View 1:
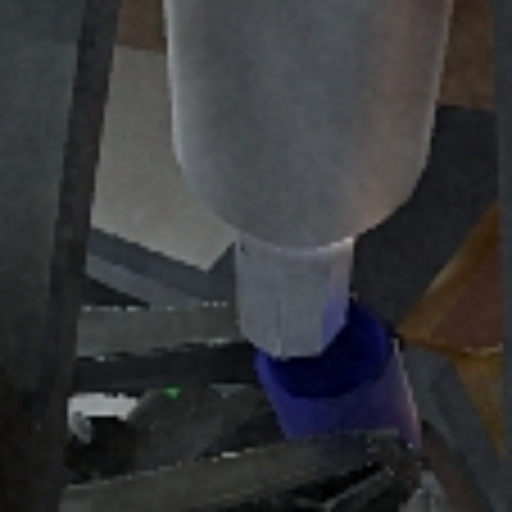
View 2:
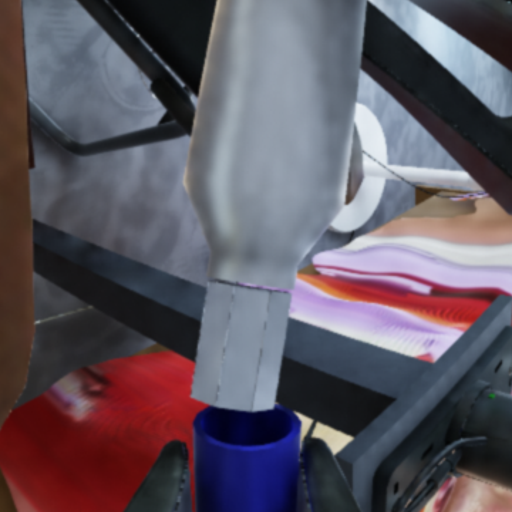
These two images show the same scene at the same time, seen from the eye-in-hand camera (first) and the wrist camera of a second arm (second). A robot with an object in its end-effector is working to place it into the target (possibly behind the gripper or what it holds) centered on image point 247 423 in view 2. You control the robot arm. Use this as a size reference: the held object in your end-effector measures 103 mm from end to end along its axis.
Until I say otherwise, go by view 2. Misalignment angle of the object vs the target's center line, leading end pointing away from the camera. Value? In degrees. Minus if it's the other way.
-13
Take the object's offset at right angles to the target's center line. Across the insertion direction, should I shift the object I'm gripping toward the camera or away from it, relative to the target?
I should shift it away from the camera.
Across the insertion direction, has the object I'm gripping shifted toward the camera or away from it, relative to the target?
It has shifted toward the camera.
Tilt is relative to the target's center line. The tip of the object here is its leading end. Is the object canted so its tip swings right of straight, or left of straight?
Left
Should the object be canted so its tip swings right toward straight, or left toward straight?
Right
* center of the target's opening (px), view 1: (324, 350)
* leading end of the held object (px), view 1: (289, 312)
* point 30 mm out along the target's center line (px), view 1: (268, 186)
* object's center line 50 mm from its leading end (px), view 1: (302, 14)
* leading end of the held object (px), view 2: (231, 399)
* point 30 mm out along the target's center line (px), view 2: (250, 246)
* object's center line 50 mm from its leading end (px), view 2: (278, 92)
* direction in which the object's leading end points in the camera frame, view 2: [-0.15, 0.97, -0.17]
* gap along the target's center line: 6 mm
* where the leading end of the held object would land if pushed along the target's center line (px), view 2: (231, 431)
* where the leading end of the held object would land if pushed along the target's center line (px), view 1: (300, 339)
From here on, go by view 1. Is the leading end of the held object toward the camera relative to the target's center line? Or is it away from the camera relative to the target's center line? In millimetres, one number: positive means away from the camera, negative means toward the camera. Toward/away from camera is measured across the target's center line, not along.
+3
